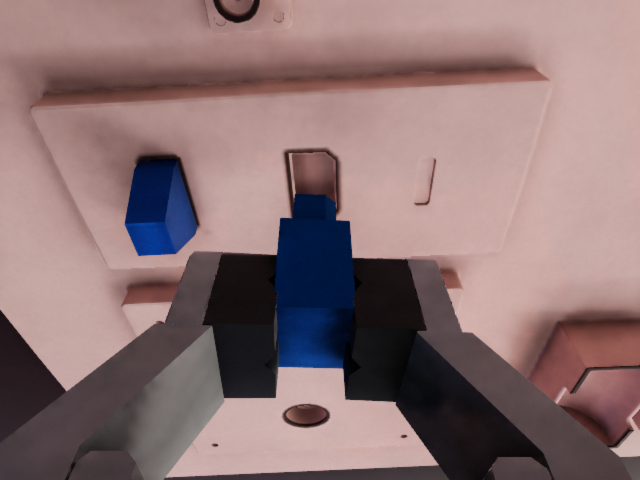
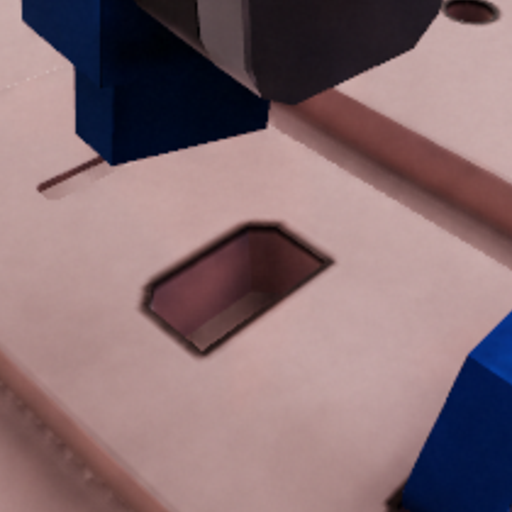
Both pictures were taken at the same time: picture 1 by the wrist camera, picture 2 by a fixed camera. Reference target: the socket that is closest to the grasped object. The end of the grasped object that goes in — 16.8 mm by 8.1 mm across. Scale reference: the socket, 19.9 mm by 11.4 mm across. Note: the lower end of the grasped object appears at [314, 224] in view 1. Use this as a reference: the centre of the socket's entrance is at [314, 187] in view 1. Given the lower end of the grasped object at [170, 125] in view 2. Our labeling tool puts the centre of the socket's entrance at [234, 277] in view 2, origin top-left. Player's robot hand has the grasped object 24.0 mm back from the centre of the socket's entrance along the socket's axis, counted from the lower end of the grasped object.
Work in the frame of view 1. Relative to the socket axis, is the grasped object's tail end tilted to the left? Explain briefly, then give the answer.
Leading end at [314, 224]
20 mm back along its center line: [312, 311]
If it were straight, that would be at [316, 298]
The difference has a component of 4.2 px to the left
At about 5.96 px/mm, that's 4.2 / 5.96 = 0.7 mm
Its tail end leans asin(0.7 / 20) = 2° that way, so its leading end points to the right
=> Yes
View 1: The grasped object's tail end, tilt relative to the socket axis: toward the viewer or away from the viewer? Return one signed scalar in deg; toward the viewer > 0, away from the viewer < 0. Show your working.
If it were straight, the grasped object would be seen about 38° from end-on
It's seen about 48° from end-on
Its tail end leans 48 - 38 = 10° away from the viewer, so its leading end points toward the viewer
=> -10
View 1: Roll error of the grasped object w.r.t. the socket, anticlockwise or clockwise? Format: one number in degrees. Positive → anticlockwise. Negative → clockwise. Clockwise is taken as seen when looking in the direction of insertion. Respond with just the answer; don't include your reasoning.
-5
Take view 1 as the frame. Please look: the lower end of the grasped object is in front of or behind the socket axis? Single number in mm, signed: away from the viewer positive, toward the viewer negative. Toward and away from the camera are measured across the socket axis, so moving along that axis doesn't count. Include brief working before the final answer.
View 1: leading end at [314, 224], socket at [314, 187]
View 2: leading end at [170, 125], socket at [234, 277]
Let g be the gap along the axis, d the offset away from view 1's camera, and s the offset to the right in view 1
s ≈ -0.2 mm
In view 1 it looks 7.3 mm out along the axis: 0.54 g + 0.84 d = 7.3
In view 2 it looks -5.0 mm across the axis (right is positive): 0.78 d - 0.63 s = -5.0
Solving: g = 23.7 mm, d = -6.6 mm
=> -6.6
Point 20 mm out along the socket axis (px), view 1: [315, 237]
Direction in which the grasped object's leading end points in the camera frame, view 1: [0.01, -0.77, 0.64]
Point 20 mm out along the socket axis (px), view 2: [226, 134]
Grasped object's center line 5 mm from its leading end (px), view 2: [174, 74]
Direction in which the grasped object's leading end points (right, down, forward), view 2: [-0.22, 0.76, 0.61]
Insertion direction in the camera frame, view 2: [-0.08, 0.70, 0.71]
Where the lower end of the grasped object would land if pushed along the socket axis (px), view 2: [190, 306]
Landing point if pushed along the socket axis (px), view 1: [312, 164]
